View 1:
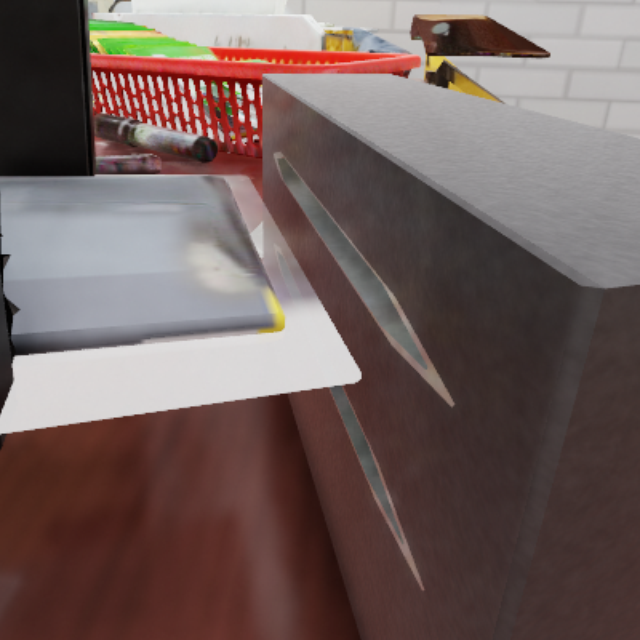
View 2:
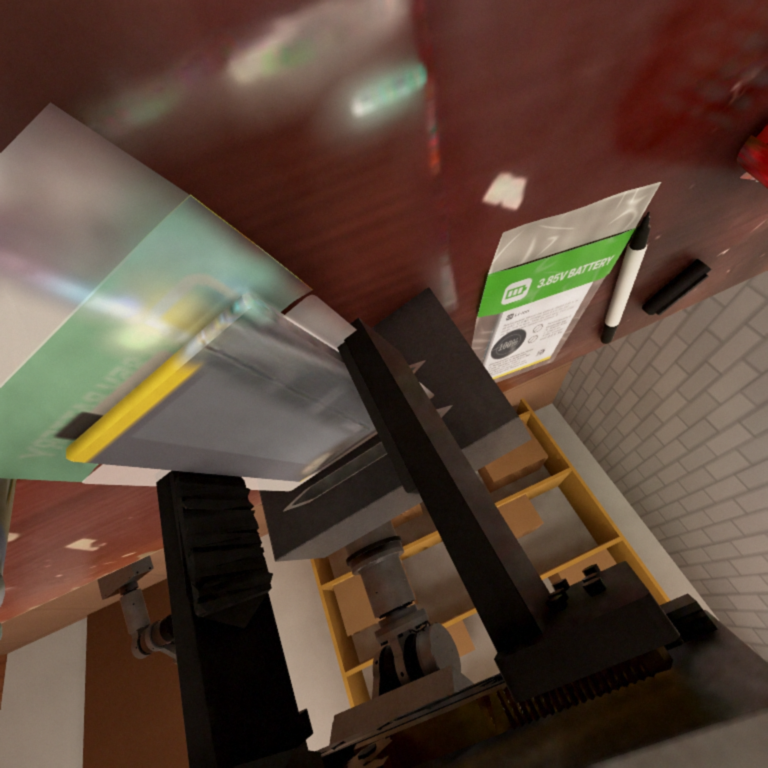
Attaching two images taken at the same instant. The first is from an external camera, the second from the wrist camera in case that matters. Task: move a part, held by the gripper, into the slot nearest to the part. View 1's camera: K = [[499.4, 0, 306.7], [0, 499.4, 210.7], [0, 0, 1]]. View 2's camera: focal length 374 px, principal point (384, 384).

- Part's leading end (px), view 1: (286, 236)
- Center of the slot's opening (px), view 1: (320, 219)
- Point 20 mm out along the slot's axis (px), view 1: (207, 227)
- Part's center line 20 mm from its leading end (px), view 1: (176, 242)
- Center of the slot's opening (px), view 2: (362, 461)
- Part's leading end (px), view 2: (360, 445)
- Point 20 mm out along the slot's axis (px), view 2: (338, 452)
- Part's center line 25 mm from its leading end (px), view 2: (326, 436)
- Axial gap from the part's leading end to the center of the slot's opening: 5.4 mm
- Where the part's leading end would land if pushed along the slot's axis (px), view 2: (366, 448)
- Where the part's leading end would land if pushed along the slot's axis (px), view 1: (314, 234)
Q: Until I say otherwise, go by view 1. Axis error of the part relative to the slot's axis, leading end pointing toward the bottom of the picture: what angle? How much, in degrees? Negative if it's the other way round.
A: +0.9
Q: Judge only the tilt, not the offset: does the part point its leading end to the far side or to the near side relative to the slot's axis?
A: Far side
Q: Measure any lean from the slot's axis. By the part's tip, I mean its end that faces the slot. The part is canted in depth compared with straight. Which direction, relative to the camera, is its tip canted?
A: Away from the camera
